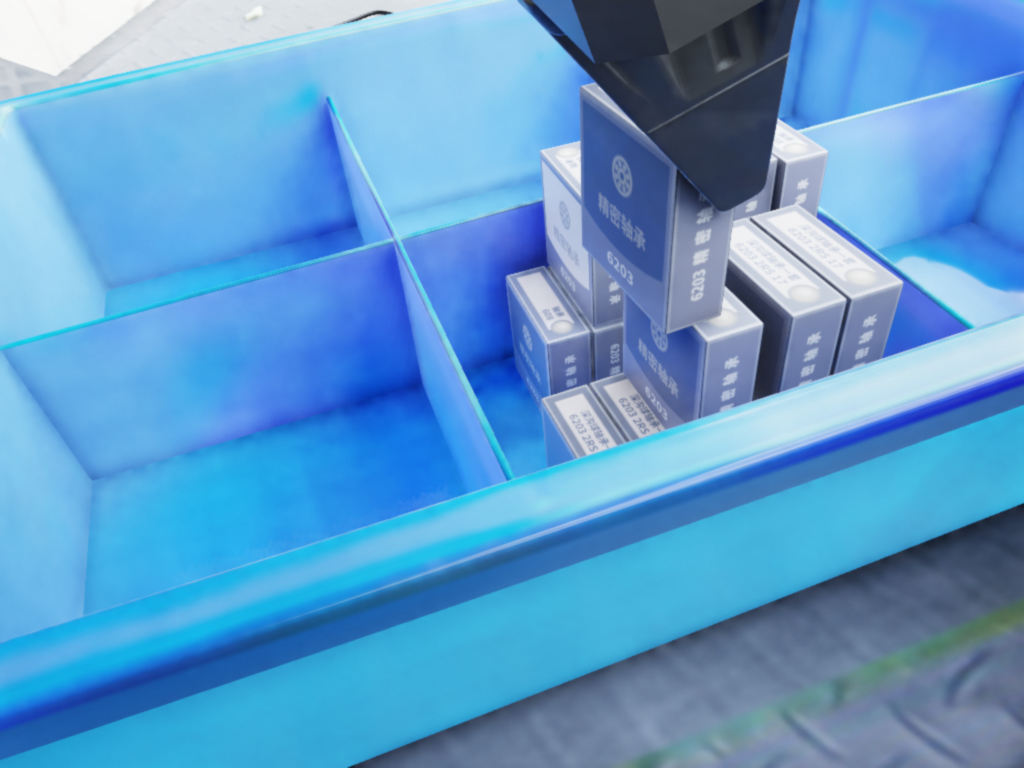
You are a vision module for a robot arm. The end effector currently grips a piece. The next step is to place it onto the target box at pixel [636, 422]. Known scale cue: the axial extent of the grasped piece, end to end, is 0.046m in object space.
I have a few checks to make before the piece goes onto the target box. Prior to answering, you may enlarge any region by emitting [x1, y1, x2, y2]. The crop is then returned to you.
[430, 140, 930, 640]
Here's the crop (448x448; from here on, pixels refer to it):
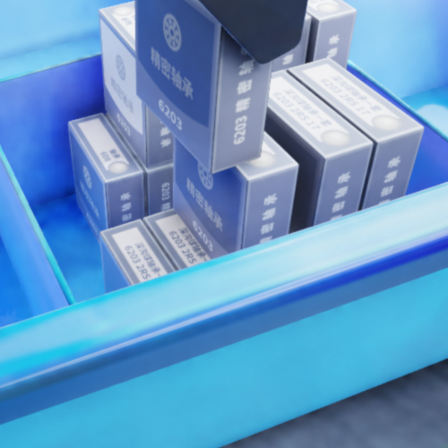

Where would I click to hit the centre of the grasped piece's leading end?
(194,124)

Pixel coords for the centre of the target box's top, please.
(185,253)

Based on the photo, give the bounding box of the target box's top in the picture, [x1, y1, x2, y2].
[144, 207, 230, 303]

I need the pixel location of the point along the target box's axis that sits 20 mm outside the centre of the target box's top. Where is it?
(186,207)

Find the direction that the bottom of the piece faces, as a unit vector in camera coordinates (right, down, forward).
[0.07, 0.74, 0.67]

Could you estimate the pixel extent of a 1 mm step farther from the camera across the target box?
2.1

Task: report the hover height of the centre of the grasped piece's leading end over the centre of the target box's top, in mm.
45.9 mm

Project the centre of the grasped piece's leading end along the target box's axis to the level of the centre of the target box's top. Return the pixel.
(191,238)

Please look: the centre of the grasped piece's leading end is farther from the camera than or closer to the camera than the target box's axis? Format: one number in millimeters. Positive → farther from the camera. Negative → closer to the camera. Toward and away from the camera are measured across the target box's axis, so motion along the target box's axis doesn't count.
7.3

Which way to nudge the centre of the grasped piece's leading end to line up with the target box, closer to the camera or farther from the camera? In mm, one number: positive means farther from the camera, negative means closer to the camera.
-7.3

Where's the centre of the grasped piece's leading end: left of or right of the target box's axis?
right

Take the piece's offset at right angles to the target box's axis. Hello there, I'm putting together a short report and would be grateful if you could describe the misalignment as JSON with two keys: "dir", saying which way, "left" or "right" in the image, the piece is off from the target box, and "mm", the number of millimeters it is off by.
{"dir": "right", "mm": 1.8}

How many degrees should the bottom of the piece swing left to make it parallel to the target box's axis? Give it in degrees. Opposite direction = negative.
-1

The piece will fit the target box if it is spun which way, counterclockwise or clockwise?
clockwise
